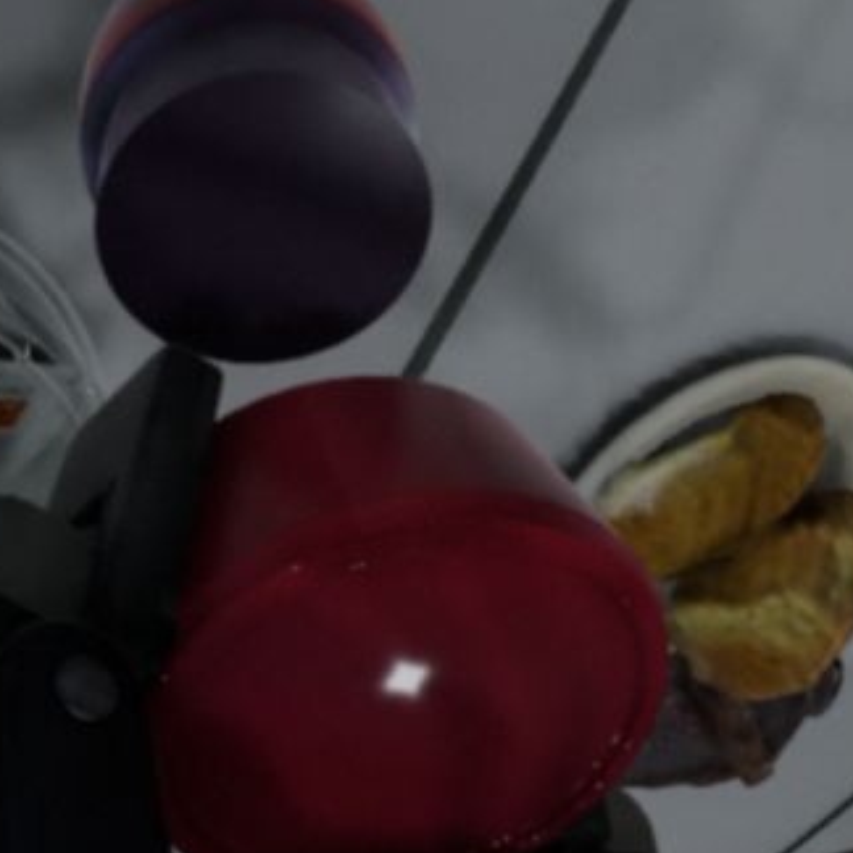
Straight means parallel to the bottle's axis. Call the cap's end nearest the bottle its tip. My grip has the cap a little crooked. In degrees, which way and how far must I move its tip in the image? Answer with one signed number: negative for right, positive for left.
-5°
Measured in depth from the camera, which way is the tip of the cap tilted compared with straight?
Away from the camera
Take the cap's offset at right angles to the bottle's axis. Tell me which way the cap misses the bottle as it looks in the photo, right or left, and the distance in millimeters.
Right, 1 millimeter
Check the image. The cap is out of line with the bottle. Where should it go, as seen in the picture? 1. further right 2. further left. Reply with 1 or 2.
2
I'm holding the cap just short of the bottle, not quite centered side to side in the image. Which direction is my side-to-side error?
Rightward.
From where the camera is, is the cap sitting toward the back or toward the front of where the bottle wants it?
back
